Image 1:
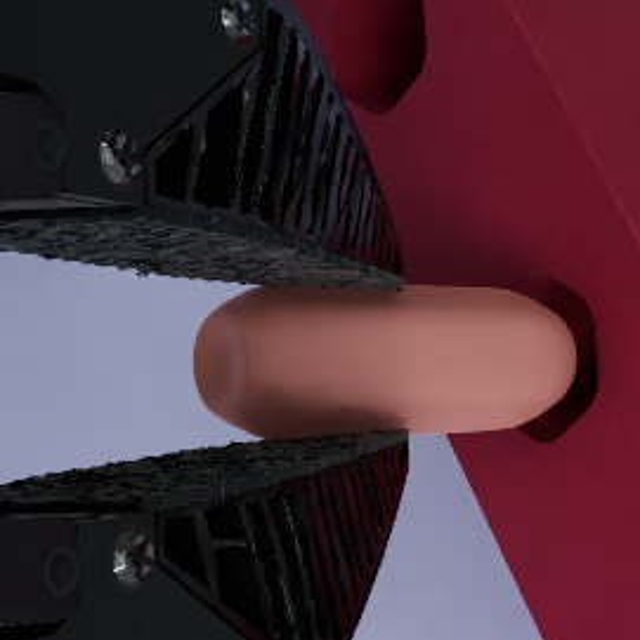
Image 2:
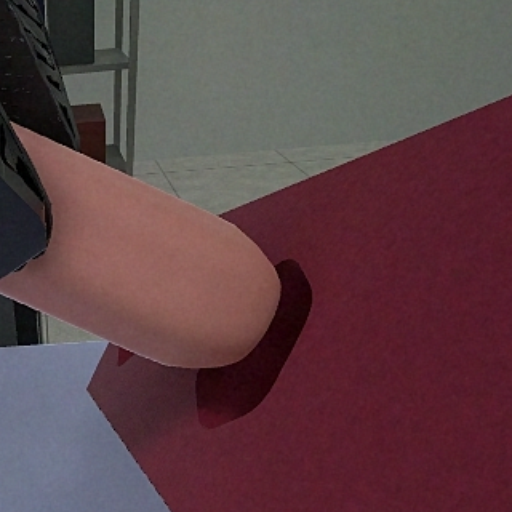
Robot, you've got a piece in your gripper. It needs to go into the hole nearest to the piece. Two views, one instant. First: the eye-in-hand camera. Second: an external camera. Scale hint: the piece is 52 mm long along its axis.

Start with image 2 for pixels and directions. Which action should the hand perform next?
Shift the piece 3 mm down in the image. Then slide it straight in.
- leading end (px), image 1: (548, 357)
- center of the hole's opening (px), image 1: (539, 357)
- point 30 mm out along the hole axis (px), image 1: (373, 357)
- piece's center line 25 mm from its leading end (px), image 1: (408, 360)
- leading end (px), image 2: (251, 319)
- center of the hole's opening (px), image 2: (245, 344)
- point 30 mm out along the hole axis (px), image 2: (52, 253)
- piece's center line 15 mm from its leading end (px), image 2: (151, 275)
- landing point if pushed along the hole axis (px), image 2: (262, 325)
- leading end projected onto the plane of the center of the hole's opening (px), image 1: (557, 357)
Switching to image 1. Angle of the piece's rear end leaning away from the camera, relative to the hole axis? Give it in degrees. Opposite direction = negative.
1
